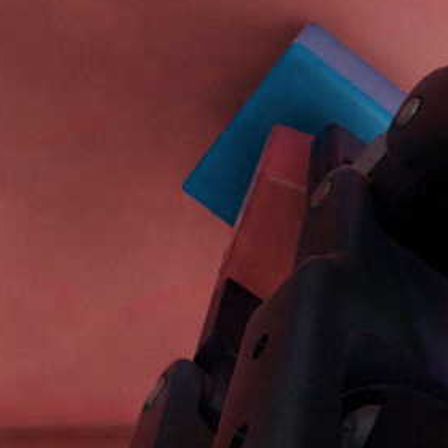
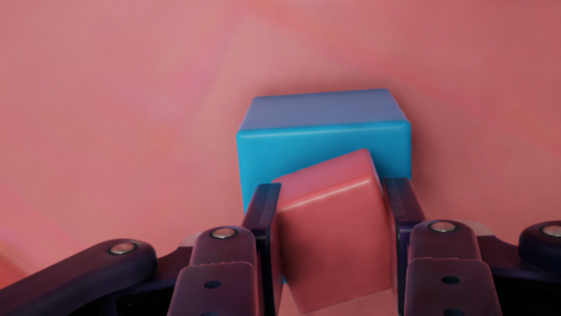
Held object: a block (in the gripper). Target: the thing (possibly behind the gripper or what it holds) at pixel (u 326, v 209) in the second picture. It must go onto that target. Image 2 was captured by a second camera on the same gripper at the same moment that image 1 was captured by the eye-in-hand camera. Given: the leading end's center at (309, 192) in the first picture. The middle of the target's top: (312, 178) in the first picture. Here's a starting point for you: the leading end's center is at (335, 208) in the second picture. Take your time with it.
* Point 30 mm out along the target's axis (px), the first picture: (298, 237)
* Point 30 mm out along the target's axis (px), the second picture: (329, 258)
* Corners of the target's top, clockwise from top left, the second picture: (234, 133), (411, 122), (412, 280), (251, 287)
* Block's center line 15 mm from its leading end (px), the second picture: (335, 227)
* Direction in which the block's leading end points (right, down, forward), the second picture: [0.10, -0.25, 0.96]
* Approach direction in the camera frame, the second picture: [0.05, -0.31, 0.95]
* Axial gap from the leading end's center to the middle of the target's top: 3 mm
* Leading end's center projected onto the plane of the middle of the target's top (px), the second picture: (335, 204)
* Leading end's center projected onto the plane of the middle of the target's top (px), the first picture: (310, 188)
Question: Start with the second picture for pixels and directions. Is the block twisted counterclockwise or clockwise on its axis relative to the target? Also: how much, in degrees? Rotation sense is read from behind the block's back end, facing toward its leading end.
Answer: 17 degrees counterclockwise
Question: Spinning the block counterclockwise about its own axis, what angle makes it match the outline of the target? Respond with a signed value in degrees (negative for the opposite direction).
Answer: -17
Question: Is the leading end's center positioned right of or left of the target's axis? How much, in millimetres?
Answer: 3 mm right
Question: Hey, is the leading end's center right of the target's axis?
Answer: Yes
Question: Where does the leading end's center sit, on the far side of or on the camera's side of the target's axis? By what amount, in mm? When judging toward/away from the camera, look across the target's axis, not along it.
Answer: 1 mm to the camera's side
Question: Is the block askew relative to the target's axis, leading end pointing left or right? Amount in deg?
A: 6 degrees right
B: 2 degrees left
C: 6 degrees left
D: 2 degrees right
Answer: D
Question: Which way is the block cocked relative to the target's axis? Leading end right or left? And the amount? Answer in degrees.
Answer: 2 degrees right
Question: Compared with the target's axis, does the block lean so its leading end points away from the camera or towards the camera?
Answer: Away
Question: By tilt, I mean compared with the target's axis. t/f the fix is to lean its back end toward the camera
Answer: false
